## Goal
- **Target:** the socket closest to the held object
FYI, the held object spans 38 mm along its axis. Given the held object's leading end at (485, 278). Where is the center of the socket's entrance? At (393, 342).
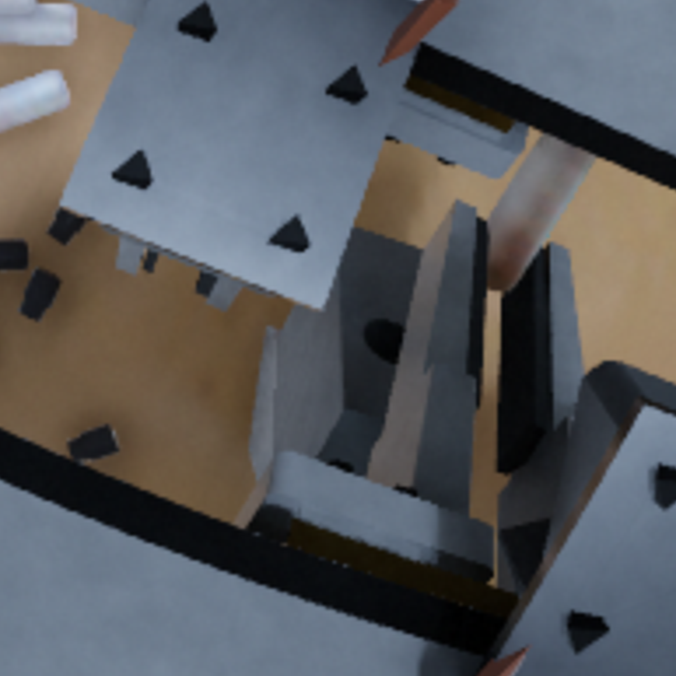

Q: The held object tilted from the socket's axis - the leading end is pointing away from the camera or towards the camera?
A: Towards
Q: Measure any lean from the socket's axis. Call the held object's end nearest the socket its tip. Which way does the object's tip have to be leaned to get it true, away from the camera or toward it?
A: Away
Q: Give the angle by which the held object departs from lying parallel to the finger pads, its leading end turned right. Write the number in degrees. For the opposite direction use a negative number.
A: -1.5
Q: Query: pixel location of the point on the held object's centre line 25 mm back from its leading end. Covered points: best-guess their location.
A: (558, 164)
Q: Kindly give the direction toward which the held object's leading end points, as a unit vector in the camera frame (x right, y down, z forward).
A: [-0.51, 0.81, 0.29]
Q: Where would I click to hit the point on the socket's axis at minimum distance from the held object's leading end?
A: (444, 253)
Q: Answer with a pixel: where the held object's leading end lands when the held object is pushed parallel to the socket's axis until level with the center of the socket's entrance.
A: (432, 365)
